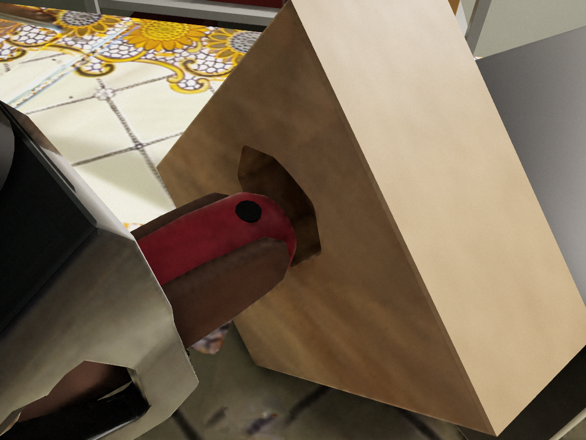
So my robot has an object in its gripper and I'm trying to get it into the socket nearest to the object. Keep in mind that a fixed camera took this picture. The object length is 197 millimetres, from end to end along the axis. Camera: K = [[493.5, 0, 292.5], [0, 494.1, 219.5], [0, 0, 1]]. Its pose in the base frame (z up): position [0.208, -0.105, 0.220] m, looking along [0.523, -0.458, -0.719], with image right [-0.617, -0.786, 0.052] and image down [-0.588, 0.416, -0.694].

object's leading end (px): (276, 224)
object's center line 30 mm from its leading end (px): (177, 281)
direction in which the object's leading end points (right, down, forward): [0.74, -0.43, 0.51]
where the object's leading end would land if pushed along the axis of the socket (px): (279, 223)
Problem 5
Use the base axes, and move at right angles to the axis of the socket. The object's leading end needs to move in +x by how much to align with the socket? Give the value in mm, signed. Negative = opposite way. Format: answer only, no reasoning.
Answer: 1.9
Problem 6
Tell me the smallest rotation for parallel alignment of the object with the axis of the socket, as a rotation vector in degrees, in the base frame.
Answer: [-1, 0, -4]
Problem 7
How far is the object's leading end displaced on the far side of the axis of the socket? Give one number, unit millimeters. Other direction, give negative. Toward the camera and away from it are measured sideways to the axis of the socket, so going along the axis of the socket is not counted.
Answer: 1.9
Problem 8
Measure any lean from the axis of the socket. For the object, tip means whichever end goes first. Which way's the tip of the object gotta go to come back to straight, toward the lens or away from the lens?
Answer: Toward
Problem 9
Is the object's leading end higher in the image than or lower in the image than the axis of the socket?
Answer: lower
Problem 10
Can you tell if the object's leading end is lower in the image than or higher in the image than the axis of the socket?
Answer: lower
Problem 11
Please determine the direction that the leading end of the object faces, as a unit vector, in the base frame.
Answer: [0.06, -1.00, -0.02]
